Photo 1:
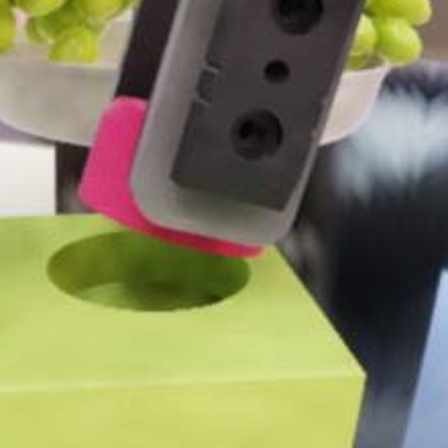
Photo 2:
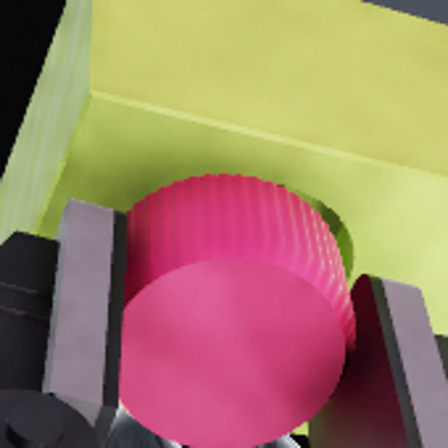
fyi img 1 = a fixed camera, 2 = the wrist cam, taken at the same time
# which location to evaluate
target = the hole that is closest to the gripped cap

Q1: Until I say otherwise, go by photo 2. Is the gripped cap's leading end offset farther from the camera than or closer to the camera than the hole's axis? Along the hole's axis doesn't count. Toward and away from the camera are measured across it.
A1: closer
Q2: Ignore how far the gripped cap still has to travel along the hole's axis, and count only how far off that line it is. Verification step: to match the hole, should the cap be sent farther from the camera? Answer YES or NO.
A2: YES
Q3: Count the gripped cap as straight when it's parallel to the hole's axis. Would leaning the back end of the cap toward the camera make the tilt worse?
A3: Yes
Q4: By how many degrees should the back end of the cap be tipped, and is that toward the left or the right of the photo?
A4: 2°, toward the left.
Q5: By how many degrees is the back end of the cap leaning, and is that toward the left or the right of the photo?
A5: 2°, toward the right.
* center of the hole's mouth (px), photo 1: (148, 266)
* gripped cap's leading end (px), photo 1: (170, 219)
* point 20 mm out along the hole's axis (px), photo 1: (153, 140)
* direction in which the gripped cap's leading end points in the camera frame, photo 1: [-0.32, 0.88, 0.35]
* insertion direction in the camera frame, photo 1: [-0.06, 0.87, 0.50]
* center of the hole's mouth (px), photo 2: (231, 265)
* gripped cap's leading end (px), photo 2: (219, 280)
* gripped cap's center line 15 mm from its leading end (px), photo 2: (226, 353)
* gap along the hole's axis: 6.5 mm
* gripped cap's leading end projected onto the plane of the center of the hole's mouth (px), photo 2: (217, 241)
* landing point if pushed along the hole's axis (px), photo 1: (169, 257)
